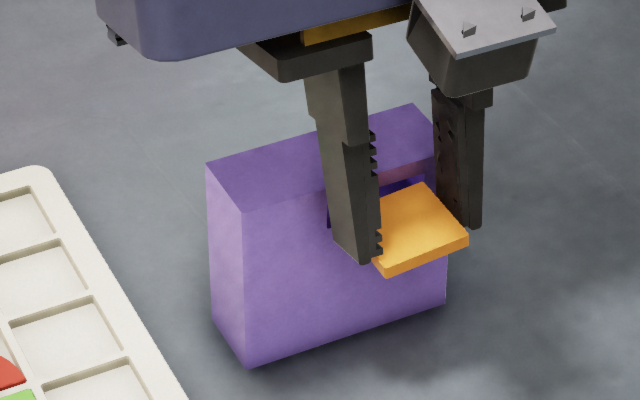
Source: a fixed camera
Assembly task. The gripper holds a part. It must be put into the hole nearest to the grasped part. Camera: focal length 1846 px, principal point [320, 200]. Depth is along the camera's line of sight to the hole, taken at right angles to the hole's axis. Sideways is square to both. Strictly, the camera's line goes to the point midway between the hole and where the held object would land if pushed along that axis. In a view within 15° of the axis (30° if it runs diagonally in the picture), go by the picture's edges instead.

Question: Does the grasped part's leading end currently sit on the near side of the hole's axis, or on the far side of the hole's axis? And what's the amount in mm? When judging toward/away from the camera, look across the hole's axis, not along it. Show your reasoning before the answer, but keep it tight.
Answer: Leading end at [382, 202], hole at [375, 201]
Gap along the axis ≈ 3.3 mm
Pushed straight in, it lands at [377, 195]
Its miss has a component of 3.3 px to the near side
Scale that way ≈ 2.44 px/mm
Offset = 3.3 / 2.44 = 1.4 mm
=> 1.4 mm to the near side
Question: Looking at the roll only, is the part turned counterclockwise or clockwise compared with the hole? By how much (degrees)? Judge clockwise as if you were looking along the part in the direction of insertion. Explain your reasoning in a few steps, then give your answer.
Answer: Across its leading end, its midline runs from [341, 218] to [423, 186]
Matched to the hole, that would run from [341, 215] to [423, 189]
So it's rolled about 5° counterclockwise
=> 5 degrees counterclockwise
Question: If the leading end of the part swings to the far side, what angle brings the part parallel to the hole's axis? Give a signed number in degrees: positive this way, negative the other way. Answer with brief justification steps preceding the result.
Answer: If it were straight, the part would be seen about 47° from end-on
It's seen about 47° from end-on
Its rear end leans 47 - 47 = 0°
=> 0
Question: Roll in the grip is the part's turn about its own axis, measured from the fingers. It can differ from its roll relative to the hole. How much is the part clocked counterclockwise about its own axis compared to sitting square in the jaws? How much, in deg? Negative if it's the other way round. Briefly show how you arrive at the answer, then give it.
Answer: Across its leading end, its midline runs from [341, 218] to [423, 186]
Square in the fingers, that would run from [341, 214] to [423, 190]
So it's rolled about 6° counterclockwise
=> 6
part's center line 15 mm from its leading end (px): [408, 233]
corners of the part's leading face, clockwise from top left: [340, 212], [423, 180], [423, 192], [341, 224]
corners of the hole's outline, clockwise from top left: [326, 203], [424, 173], [423, 199], [326, 229]
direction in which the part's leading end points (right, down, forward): [-0.45, -0.57, 0.69]
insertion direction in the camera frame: [-0.44, -0.56, 0.70]
